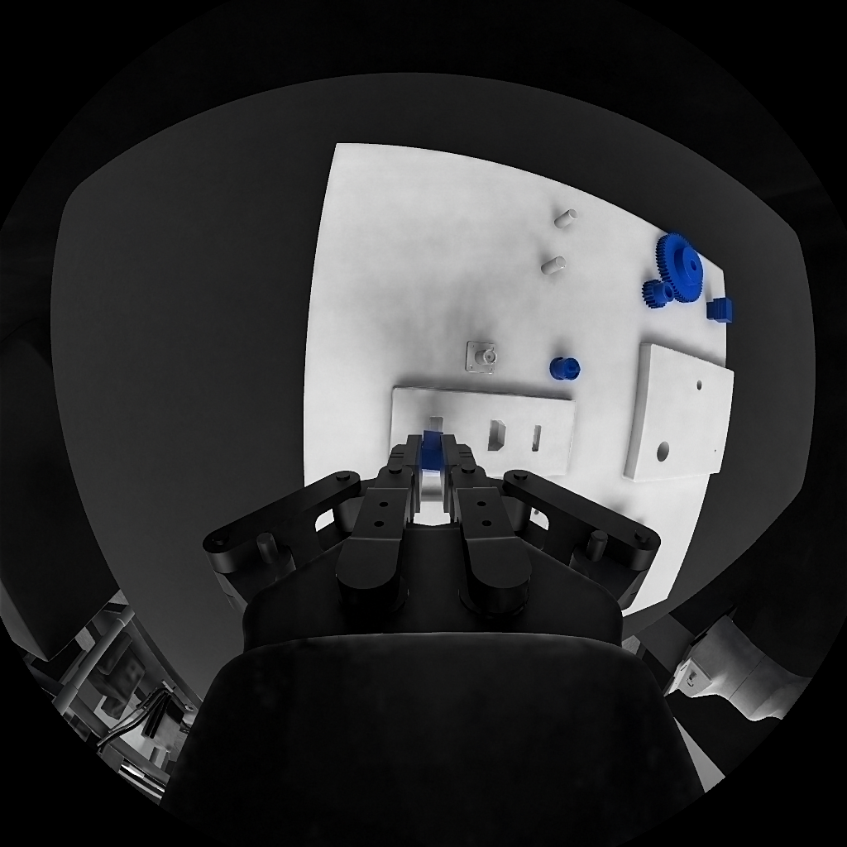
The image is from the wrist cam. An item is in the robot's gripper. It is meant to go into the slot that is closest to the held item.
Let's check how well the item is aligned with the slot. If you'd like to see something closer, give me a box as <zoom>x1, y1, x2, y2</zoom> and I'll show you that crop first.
<zoom>370, 380, 480, 490</zoom>
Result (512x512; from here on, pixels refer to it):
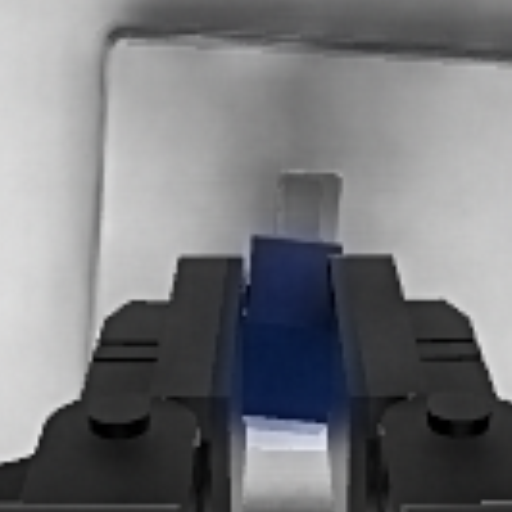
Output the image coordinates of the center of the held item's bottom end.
(286, 313)
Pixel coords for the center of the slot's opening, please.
(305, 252)
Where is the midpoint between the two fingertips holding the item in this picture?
(286, 368)
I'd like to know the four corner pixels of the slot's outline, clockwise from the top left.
(280, 170), (342, 173), (329, 332), (268, 330)
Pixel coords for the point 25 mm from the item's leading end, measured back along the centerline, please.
(287, 371)
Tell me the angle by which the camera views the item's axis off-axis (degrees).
13.2°
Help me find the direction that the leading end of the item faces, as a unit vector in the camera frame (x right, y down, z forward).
[0.02, -0.16, 0.99]
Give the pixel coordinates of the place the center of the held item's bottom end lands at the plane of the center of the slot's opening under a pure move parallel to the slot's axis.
(275, 299)
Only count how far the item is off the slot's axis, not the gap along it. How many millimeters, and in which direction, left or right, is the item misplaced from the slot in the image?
3.6 mm, left
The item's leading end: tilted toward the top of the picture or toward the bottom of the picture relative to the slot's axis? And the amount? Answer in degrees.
Down, 0.8°
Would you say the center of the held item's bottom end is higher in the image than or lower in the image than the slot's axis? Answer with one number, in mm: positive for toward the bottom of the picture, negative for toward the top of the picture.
5.7
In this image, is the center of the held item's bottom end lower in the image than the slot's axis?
Yes
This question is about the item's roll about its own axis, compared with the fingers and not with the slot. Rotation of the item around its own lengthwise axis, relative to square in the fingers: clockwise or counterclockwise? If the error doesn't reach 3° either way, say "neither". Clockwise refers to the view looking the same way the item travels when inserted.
Clockwise
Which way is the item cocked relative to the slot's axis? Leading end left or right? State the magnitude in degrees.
Right, 10.0°
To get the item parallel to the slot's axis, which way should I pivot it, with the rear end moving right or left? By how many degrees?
Right, 10.0°
